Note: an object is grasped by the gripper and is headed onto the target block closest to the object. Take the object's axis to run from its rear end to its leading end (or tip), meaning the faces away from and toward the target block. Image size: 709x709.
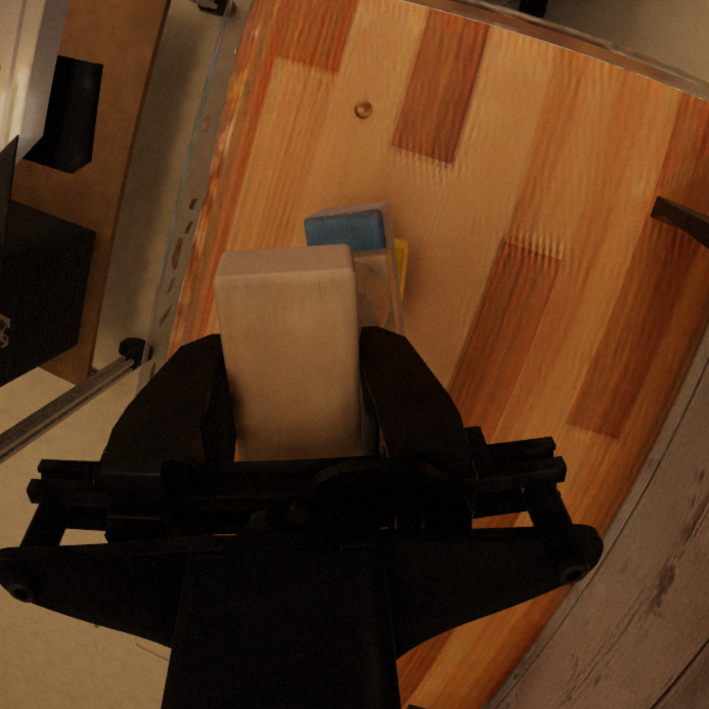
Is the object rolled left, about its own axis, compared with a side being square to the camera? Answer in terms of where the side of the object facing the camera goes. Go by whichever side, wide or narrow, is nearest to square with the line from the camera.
yes
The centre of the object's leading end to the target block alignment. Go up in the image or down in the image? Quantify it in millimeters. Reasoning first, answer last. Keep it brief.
Leading end at (295, 363), target block at (331, 325)
Gap along the axis ≈ 40.4 mm
Pushed straight on, it lands at (329, 317)
Its miss has a component of 8.5 px up in the image
Scale that way ≈ 3.18 px/mm
Offset = 8.5 / 3.18 = 2.7 mm
Answer: down, 2.7 mm
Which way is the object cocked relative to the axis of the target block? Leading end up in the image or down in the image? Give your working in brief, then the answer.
Leading end at (295, 363)
10 mm back along its center line: (295, 387)
If it were straight, that would be at (284, 378)
The difference has a component of 8.9 px down in the image
At about 4.06 px/mm, that's 8.9 / 4.06 = 2.2 mm
Its rear end leans asin(2.2 / 10) = 13° that way, so its leading end points up in the image
Answer: up
